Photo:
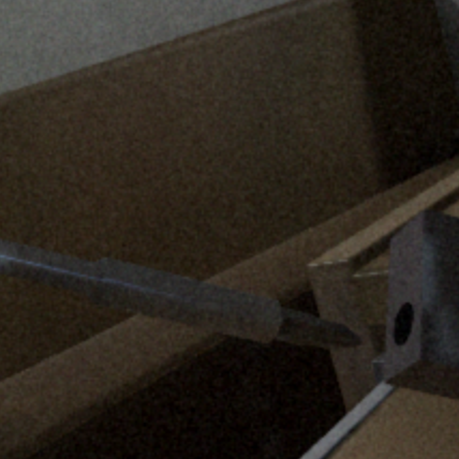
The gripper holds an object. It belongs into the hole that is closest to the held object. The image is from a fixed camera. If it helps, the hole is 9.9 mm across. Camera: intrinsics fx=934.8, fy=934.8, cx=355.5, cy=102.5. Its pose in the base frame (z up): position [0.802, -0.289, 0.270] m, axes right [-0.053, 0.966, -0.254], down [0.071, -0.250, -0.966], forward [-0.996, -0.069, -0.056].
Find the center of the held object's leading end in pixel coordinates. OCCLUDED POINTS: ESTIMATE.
(359, 342)
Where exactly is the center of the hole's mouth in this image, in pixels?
(403, 324)
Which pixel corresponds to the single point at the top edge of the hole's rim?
(408, 302)
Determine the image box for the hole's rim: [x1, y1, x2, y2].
[393, 302, 413, 345]
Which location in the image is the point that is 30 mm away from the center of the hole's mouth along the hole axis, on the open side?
(281, 293)
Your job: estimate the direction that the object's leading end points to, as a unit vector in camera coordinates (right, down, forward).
[0.83, 0.32, 0.45]
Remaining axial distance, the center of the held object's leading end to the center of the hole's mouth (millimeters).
11 mm
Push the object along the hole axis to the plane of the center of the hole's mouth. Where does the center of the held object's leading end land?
(405, 353)
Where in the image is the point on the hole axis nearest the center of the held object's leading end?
(358, 312)
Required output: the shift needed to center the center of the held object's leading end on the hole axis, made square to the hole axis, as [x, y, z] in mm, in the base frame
[-5.8, 0.8, 4.8]
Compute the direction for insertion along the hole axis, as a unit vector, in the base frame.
[-0.34, 0.78, -0.53]
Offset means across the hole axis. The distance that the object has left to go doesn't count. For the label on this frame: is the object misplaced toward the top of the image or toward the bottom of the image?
Bottom
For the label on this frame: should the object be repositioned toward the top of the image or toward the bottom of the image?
Top
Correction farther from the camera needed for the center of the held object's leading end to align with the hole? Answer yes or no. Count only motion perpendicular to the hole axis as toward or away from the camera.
yes
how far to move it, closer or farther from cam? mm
farther, 4 mm
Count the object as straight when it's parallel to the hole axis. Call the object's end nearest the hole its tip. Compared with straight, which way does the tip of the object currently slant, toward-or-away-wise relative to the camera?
Away from the camera
